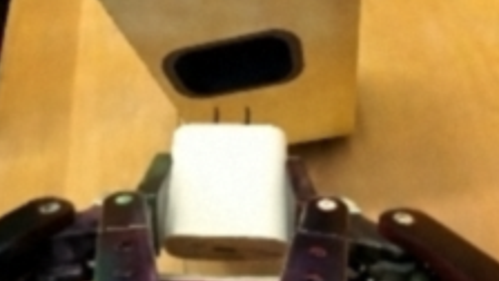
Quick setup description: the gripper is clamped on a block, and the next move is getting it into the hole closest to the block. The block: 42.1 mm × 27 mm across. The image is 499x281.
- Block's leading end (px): [232, 109]
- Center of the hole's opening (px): [234, 67]
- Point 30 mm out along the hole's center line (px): [240, 133]
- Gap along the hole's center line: 15.9 mm
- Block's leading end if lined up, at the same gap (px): [237, 101]
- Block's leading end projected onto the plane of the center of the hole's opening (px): [229, 76]
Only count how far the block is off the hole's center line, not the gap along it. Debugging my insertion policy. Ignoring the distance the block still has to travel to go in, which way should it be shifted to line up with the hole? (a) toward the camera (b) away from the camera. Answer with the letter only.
a
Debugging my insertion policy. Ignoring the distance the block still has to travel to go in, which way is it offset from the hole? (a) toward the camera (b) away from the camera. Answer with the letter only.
b
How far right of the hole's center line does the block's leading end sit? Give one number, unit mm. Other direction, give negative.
-2.3
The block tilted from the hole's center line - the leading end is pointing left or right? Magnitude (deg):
7° right
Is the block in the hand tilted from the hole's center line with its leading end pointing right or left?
Right
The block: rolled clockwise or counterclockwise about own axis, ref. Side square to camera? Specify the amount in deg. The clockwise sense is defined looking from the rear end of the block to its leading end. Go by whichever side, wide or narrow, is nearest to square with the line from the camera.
5° counterclockwise
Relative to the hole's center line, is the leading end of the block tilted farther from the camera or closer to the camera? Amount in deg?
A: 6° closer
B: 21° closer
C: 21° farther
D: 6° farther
D
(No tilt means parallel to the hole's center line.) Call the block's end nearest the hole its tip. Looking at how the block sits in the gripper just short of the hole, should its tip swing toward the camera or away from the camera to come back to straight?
Its tip should swing 6° toward the camera.
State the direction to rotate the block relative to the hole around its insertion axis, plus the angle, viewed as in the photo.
counterclockwise, 10°
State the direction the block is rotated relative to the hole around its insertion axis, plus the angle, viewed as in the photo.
clockwise, 10°
